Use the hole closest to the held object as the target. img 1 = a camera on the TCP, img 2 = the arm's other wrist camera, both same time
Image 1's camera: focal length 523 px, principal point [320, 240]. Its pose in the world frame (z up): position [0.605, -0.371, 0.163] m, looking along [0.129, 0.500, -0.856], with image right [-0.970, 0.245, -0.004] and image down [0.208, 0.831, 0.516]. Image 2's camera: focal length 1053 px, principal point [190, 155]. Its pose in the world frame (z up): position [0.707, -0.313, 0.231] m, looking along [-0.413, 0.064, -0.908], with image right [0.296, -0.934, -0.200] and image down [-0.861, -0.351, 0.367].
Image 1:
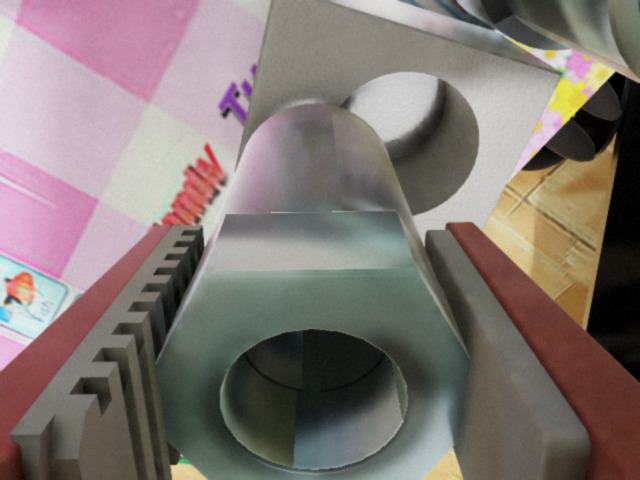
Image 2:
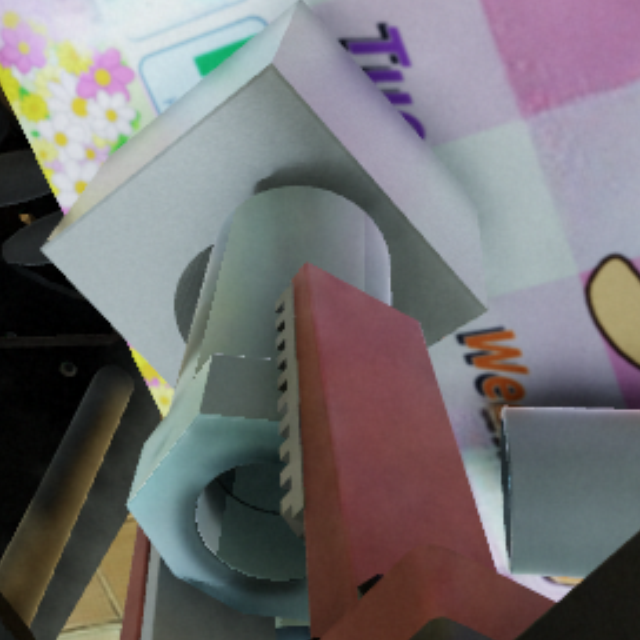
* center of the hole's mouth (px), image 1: [401, 150]
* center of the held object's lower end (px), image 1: [315, 179]
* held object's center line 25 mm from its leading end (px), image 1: [315, 233]
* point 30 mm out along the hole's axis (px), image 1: [423, 212]
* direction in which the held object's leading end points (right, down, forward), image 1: [-0.01, -0.46, 0.89]
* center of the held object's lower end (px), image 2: [299, 265]
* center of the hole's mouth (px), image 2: [259, 314]
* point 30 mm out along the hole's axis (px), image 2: [235, 402]
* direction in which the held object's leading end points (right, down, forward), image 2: [0.15, -0.41, 0.90]
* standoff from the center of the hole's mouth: 11.4 mm
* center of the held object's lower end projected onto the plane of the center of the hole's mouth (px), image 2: [306, 237]
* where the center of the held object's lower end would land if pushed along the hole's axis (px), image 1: [316, 159]

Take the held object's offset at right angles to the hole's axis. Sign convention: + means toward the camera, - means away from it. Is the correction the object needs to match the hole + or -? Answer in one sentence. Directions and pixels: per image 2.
The correction is -.

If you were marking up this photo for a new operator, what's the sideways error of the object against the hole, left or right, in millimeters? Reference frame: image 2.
Right, 4.9 mm

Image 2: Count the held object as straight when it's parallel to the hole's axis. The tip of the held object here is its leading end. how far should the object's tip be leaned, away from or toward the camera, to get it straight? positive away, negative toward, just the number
+2°

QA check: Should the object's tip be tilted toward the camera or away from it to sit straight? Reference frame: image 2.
The tip should be tilted 2° away from the camera.

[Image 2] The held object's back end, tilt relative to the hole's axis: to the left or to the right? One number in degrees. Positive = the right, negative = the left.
3
